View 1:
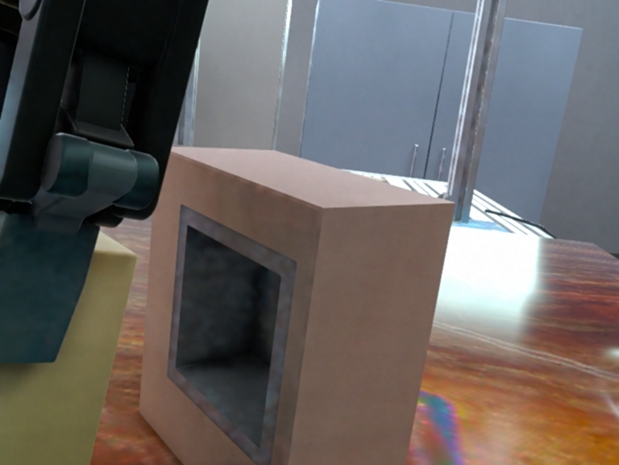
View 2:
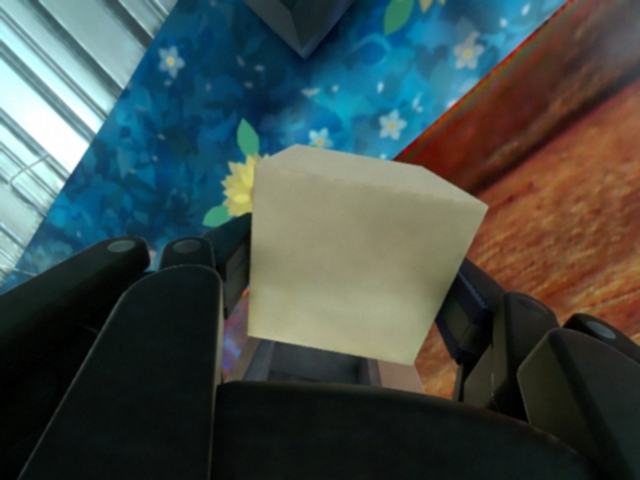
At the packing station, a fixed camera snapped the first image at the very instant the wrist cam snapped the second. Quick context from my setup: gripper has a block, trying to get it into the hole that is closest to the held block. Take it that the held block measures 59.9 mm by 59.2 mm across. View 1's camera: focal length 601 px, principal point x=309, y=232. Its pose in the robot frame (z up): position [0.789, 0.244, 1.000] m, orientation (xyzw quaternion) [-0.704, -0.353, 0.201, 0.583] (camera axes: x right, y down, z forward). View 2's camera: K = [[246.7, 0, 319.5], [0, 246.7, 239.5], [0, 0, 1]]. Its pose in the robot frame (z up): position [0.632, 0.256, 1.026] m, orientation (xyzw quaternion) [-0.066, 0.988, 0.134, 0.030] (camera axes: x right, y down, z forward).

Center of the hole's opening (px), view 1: x=220, y=328
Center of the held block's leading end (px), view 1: x=73, y=323
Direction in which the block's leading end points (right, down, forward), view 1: [0.73, 0.12, 0.68]
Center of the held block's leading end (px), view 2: x=332, y=297
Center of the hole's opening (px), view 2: x=317, y=370
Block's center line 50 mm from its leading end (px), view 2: x=356, y=193
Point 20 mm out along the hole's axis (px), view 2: x=323, y=340
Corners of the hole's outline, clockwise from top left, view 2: x=277, y=326, x=365, y=345, x=378, y=438, x=244, y=407
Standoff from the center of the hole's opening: 52.1 mm
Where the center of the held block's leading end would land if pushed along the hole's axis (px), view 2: x=312, y=386
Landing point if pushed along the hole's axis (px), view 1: x=225, y=301

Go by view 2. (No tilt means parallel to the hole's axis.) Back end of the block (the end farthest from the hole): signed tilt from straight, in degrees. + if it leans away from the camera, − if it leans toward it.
-10.6°

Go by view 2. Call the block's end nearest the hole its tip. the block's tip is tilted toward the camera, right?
no

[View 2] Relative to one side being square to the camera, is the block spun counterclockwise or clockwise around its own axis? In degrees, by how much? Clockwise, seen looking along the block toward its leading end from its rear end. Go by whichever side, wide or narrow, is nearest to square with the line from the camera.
Counterclockwise, 6.0 degrees

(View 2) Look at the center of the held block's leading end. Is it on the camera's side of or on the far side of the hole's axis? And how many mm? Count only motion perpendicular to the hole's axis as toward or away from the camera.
Camera's side, 11.0 mm

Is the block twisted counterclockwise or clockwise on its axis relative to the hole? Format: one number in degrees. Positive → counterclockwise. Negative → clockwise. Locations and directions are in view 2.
1.3

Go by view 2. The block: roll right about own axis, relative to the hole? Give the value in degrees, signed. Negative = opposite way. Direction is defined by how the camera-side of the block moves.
1.3

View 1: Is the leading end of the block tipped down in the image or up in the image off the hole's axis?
Down

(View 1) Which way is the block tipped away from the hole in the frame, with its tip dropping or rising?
dropping
